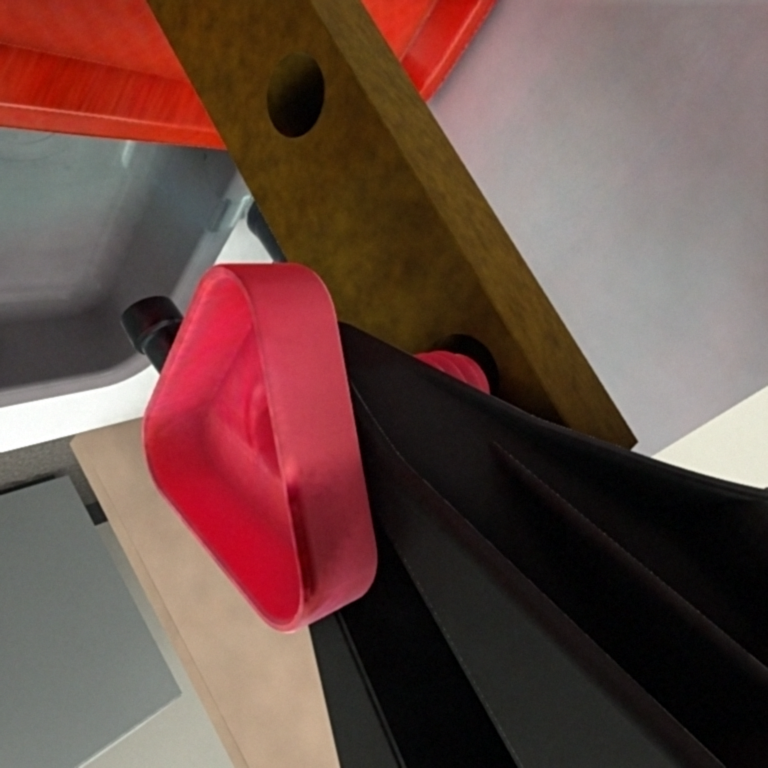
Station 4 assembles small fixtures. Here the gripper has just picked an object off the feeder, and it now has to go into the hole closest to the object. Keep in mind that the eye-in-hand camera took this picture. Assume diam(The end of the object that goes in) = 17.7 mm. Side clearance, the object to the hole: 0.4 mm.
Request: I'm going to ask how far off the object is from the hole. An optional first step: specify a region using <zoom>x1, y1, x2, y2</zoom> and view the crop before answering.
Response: <zoom>180, 150, 620, 590</zoom>
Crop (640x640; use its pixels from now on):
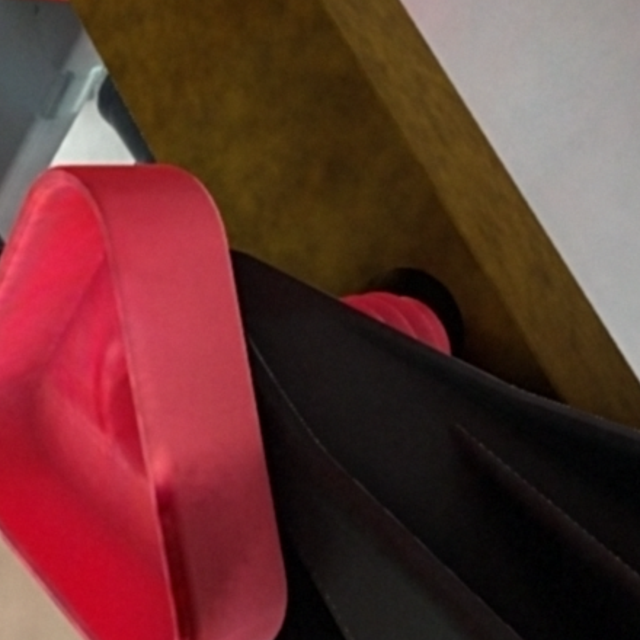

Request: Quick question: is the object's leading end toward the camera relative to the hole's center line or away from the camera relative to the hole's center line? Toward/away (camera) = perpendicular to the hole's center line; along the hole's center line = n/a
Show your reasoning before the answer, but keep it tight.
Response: Leading end at (410, 350), hole at (405, 330)
Gap along the axis ≈ 3.3 mm
Pushed straight in, it lands at (421, 346)
Its miss has a component of 10.2 px toward the camera
Scale that way ≈ 6.05 px/mm
Offset = 10.2 / 6.05 = 1.7 mm
Answer: Toward

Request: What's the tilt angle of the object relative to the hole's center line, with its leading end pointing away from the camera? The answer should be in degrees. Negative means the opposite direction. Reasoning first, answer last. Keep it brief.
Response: If it were straight, the object would be seen about 30° from end-on
It's seen about 40° from end-on
Its tail end leans 40 - 30 = 10° away from the camera, so its leading end points toward the camera
Answer: -10

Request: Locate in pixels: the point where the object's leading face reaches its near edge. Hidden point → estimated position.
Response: (452, 335)

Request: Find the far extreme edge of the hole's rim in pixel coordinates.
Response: (355, 348)

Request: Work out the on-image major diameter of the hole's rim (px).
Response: 127 px

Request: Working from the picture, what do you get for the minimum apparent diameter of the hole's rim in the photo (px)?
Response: 110 px

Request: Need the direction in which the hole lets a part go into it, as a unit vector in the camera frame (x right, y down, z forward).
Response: [0.58, -0.17, 0.80]

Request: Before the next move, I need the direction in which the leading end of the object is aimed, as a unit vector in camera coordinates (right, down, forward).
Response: [0.72, -0.15, 0.68]

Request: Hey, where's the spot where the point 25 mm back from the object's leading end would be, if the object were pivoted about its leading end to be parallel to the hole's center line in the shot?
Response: (310, 387)
